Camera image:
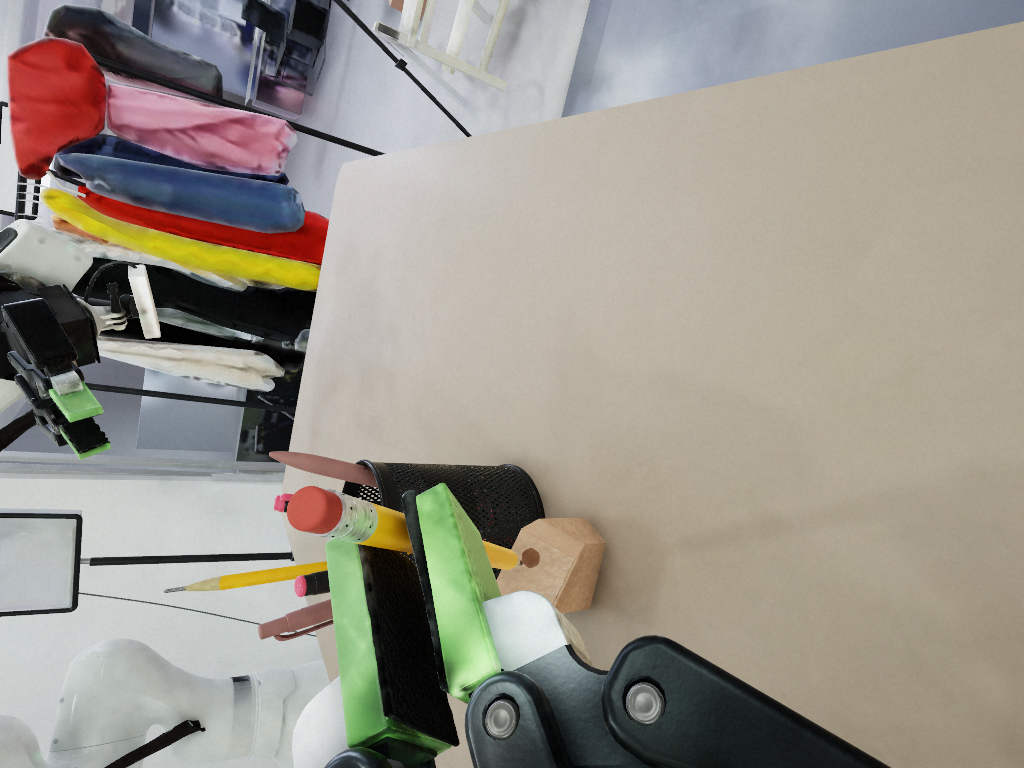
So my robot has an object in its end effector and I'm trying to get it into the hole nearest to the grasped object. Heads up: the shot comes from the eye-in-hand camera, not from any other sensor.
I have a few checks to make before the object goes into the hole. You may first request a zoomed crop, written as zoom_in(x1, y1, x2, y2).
zoom_in(480, 530, 580, 630)
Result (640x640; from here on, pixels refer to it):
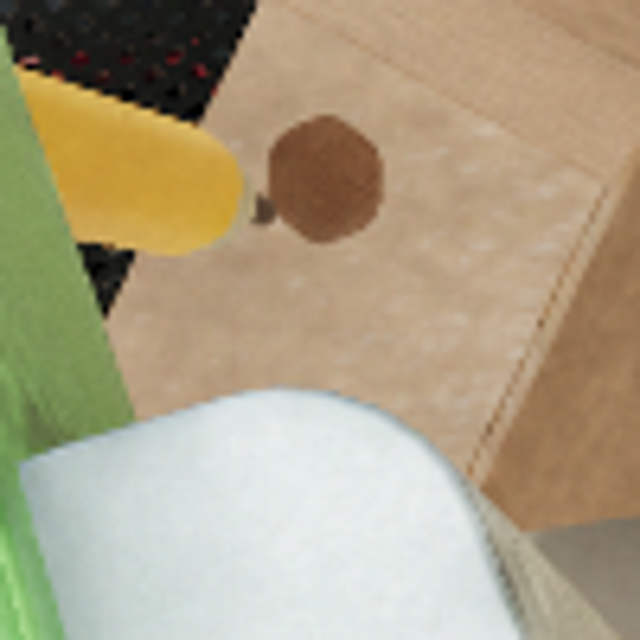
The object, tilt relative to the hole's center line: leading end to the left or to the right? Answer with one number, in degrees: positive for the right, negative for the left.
0
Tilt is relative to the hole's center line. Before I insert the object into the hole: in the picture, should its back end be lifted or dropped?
Dropped
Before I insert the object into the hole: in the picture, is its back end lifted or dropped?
Lifted
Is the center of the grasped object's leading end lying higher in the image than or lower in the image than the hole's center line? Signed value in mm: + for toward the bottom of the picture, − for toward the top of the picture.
2
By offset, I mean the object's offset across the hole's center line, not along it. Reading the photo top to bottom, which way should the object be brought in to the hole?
Toward the top
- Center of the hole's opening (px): (324, 179)
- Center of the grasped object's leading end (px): (266, 211)
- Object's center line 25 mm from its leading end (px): (182, 190)
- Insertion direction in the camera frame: [0.22, 0.14, 0.96]
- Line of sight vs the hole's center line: 14°
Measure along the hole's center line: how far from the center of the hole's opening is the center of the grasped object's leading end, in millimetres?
Can't tell exactly when looking along the axis: roughly 0 to 14 mm. A look from the side would help.
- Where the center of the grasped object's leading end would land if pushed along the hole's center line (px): (275, 204)
